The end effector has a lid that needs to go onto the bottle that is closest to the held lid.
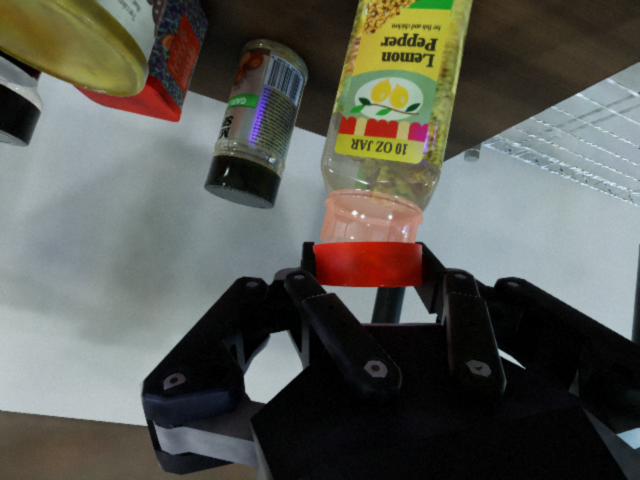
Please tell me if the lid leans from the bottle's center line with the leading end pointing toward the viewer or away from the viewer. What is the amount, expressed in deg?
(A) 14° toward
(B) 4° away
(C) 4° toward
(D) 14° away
C

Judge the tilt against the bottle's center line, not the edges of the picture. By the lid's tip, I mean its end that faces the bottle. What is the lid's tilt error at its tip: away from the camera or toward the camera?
The tip is off by 4° toward the camera.

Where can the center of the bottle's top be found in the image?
[372, 214]

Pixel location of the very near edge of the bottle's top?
[374, 200]

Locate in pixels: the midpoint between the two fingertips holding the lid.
[360, 256]

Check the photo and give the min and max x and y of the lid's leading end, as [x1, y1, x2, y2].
[313, 241, 421, 249]

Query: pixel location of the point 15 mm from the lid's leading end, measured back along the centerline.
[366, 274]

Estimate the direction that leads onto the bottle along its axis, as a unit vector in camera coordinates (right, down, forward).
[0.22, -0.97, 0.13]

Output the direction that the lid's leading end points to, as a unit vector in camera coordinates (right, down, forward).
[0.00, -1.00, 0.09]

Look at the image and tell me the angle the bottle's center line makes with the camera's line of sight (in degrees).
76°

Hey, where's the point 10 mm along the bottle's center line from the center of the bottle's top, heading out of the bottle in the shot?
[368, 232]

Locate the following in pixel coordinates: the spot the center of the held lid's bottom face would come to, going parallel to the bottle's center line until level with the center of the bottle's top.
[372, 214]
